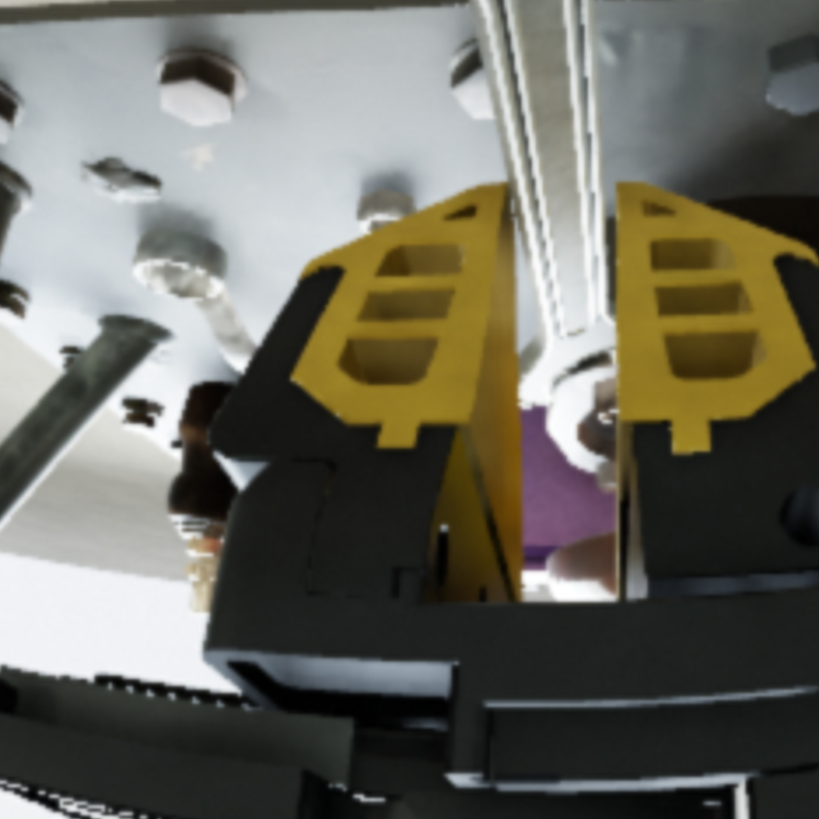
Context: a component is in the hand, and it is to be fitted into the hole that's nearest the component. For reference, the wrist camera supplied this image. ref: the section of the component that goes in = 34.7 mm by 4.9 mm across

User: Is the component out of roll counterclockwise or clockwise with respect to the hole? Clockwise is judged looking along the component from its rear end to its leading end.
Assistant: Counterclockwise
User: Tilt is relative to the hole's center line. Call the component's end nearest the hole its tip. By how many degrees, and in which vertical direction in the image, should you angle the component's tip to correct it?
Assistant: 3° down
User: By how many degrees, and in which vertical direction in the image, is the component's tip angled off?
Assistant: 3° up
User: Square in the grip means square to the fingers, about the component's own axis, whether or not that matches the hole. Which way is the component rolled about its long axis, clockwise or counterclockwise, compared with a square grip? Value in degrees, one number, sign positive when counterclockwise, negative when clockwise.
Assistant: 27
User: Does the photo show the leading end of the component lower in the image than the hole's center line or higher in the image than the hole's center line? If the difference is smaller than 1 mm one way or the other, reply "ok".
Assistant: Higher
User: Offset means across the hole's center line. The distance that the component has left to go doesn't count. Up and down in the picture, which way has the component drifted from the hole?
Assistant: Up
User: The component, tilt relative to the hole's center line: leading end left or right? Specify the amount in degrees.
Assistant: 2 degrees right
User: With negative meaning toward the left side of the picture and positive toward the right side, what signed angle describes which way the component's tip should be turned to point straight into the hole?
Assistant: -2°
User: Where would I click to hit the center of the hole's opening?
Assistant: (563, 554)
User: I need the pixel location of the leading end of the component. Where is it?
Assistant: (580, 376)
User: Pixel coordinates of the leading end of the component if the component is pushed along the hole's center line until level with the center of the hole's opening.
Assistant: (583, 504)
